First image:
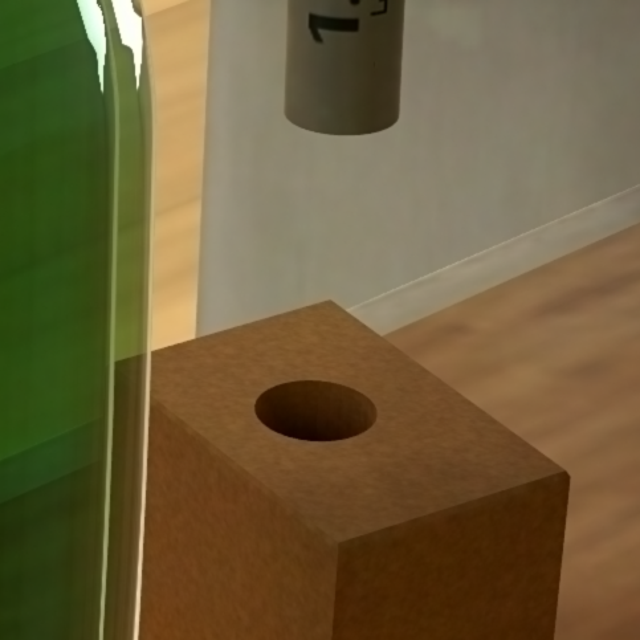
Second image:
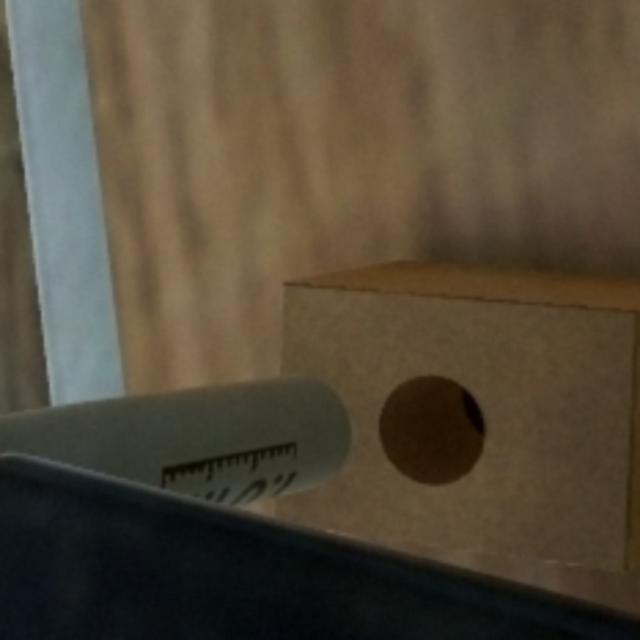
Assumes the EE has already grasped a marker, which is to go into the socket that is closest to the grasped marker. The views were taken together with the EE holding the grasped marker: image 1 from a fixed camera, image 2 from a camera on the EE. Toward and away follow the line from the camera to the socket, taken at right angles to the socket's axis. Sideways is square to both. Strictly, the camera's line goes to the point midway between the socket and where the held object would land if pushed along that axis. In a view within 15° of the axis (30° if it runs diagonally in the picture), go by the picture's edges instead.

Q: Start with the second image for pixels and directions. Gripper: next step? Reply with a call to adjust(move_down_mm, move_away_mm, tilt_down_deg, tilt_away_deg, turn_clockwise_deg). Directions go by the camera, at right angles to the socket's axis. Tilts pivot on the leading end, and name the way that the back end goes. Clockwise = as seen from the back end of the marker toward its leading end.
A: adjust(4.7, -1.9, 4, -4, 0)
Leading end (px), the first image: (341, 115)
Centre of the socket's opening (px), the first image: (315, 410)
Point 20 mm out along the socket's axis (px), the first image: (328, 230)
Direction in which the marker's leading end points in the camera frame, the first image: [-0.01, 0.90, 0.43]
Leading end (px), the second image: (300, 431)
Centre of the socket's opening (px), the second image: (431, 430)
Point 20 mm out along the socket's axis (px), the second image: (369, 456)
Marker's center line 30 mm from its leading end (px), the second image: (142, 460)
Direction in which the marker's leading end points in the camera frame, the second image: [0.53, 0.03, 0.85]
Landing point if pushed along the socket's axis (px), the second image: (399, 395)
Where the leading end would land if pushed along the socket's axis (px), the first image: (322, 385)
